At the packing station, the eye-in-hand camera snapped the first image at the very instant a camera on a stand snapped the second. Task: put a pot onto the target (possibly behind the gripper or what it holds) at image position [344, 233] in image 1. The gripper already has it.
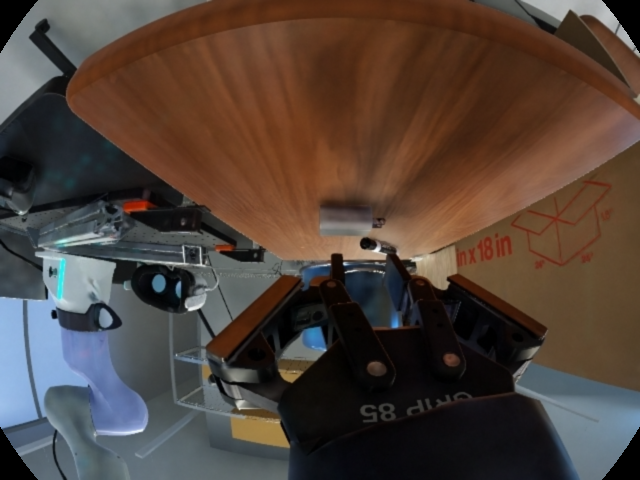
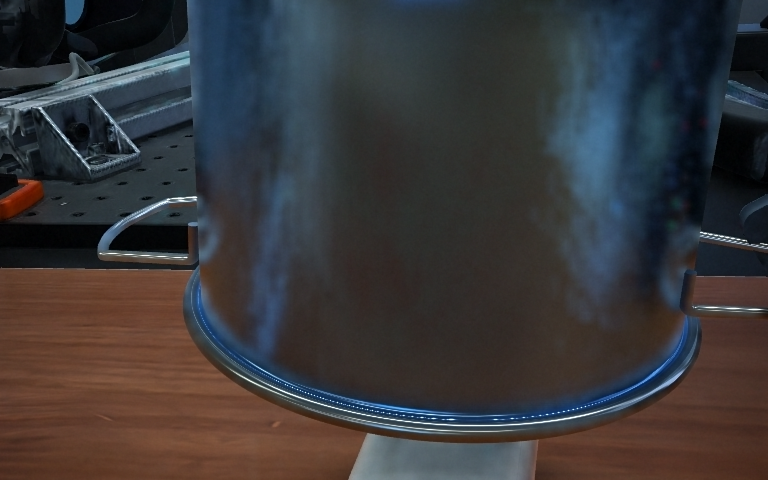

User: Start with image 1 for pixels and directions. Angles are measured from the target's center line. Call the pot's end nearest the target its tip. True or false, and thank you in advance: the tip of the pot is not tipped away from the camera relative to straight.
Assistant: False

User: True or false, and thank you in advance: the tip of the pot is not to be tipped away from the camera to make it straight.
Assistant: True

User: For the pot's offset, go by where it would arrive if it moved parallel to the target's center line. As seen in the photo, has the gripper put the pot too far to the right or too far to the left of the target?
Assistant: It has put it too far to the right.

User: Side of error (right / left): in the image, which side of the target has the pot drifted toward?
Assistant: Right

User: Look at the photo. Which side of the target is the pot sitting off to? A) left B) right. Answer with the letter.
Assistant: B
